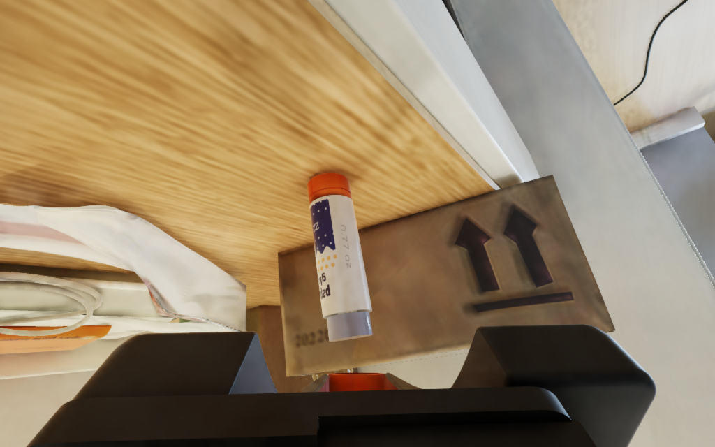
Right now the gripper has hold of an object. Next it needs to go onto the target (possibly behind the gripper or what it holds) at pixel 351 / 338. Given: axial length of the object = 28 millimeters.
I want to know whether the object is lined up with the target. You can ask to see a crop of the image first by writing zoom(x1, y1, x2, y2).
zoom(310, 300, 410, 400)
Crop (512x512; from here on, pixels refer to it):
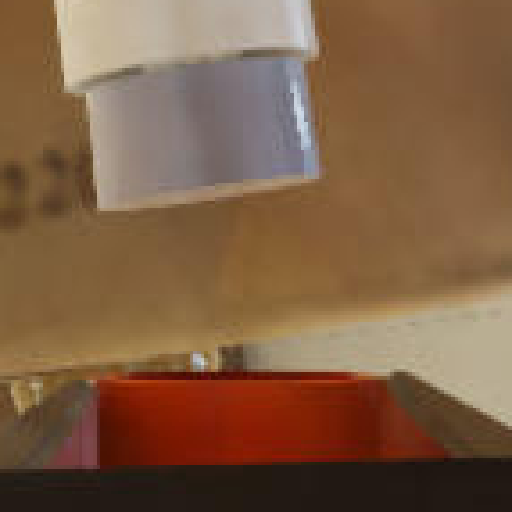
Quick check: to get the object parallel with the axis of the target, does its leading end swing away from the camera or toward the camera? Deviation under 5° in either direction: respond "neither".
neither
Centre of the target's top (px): (210, 193)
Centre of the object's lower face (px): (238, 375)
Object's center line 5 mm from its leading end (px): (238, 436)
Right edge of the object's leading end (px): (385, 375)
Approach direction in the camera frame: [-0.14, -0.91, 0.38]
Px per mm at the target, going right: 10.3
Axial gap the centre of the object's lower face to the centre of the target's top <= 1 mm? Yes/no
No
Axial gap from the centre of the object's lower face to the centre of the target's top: 16.2 mm
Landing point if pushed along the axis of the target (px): (213, 190)
